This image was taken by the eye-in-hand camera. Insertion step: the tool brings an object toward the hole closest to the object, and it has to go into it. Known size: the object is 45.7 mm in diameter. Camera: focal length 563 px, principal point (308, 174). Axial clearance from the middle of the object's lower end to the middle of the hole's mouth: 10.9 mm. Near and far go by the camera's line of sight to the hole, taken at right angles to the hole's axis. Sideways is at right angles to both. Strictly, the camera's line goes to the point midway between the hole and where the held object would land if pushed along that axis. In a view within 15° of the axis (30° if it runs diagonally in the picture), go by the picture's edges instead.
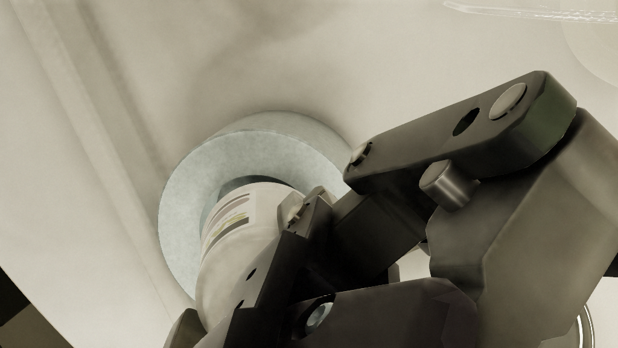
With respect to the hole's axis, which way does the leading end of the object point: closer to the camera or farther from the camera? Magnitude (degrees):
Farther, 10°

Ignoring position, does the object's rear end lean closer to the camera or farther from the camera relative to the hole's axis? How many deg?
Closer, 10°

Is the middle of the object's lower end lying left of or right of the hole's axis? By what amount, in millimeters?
Right, 3.8 mm

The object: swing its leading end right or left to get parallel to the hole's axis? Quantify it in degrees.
Right, 8°

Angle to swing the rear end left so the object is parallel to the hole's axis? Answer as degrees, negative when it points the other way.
8

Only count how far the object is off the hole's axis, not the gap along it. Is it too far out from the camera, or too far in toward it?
Too far in toward the camera, 2.8 mm.

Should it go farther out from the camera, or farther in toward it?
Farther out from the camera, 2.8 mm.

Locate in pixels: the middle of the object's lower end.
(265, 243)

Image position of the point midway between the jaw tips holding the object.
(262, 276)

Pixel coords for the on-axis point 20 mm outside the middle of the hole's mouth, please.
(246, 254)

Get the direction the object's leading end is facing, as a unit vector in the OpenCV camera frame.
[-0.08, -0.17, 0.98]

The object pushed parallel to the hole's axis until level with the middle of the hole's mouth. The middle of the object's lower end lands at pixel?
(270, 233)
